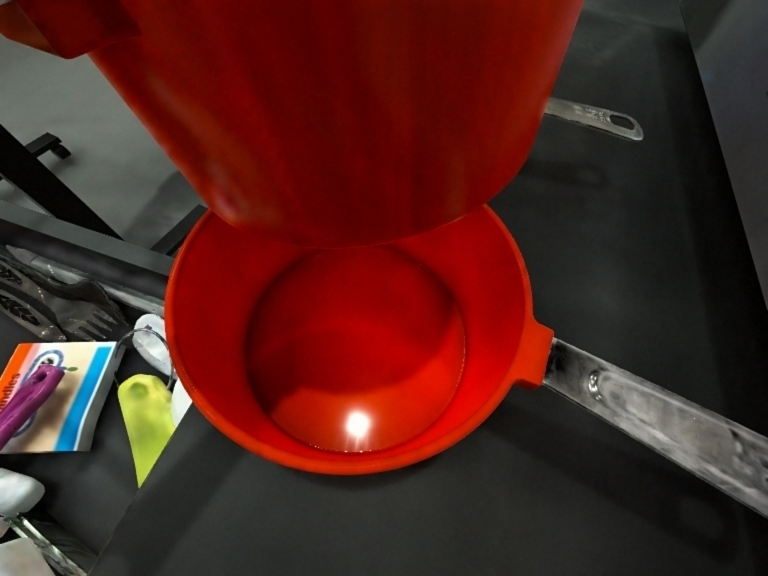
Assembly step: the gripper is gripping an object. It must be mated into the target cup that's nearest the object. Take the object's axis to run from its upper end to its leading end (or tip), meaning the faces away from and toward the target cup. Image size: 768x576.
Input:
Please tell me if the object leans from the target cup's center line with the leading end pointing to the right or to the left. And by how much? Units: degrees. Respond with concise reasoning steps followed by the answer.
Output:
Leading end at [360, 130]
20 mm back along its center line: [340, 15]
If it were straight, that would be at [359, 19]
The difference has a component of 18.7 px to the left
At about 6.08 px/mm, that's 18.7 / 6.08 = 3.1 mm
Its upper end leans asin(3.1 / 20) = 9° that way, so its leading end points to the right
Answer: right, 9 degrees

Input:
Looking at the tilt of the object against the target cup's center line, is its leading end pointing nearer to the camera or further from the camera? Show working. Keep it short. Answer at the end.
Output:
If it were straight, the object would be seen about 55° from end-on
It's seen about 61° from end-on
Its upper end leans 61 - 55 = 6° further from the camera, so its leading end points nearer to the camera
Answer: nearer

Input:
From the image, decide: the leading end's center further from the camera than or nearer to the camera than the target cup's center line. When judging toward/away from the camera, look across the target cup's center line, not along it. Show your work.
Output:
Leading end at [360, 130], target cup at [356, 269]
Gap along the axis ≈ 23.1 mm
Pushed straight in, it lands at [360, 205]
Its miss has a component of 63.5 px further from the camera
Scale that way ≈ 3.01 px/mm
Offset = 63.5 / 3.01 = 21.1 mm
Answer: further
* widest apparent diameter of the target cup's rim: 350 px
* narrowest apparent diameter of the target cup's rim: 304 px
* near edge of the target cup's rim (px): [358, 462]
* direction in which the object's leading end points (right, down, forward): [0.10, 0.57, 0.82]
